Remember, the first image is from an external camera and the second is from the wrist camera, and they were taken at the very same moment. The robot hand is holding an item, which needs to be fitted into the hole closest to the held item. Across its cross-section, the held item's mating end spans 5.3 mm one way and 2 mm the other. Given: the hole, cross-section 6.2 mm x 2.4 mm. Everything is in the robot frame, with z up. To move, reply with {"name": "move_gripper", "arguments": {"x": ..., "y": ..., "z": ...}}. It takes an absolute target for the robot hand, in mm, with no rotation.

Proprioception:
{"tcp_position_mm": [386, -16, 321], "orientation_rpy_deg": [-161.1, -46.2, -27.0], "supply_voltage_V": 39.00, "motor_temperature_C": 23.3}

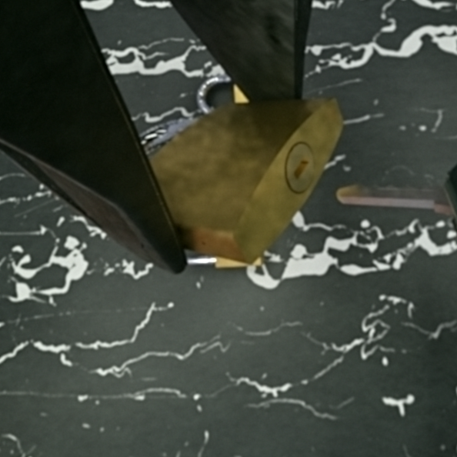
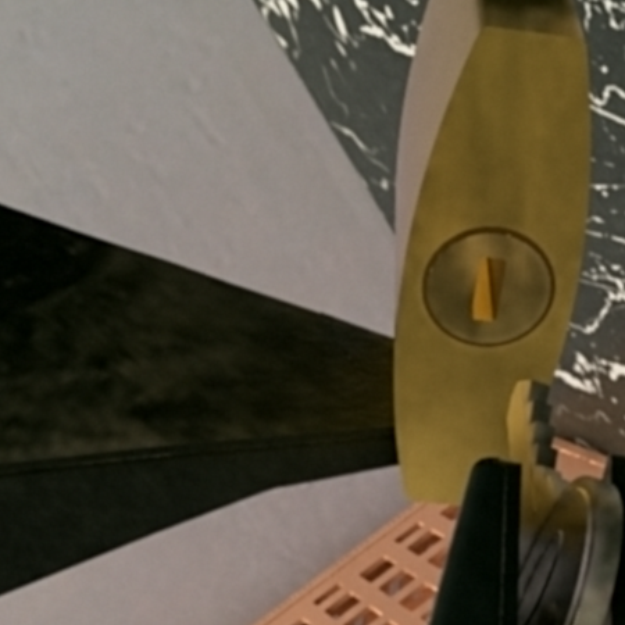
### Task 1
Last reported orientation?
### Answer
[-161.1, -46.2, -27.0]
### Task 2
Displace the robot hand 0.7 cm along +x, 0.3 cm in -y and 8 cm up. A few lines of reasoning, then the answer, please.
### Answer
Now at [386, -16, 321]
Move by [7, -3, 80]
x: 386 + 7 = 393
y: -16 - 3 = -19
z: 321 + 80 = 401
Answer: {"name": "move_gripper", "arguments": {"x": 393, "y": -19, "z": 401}}
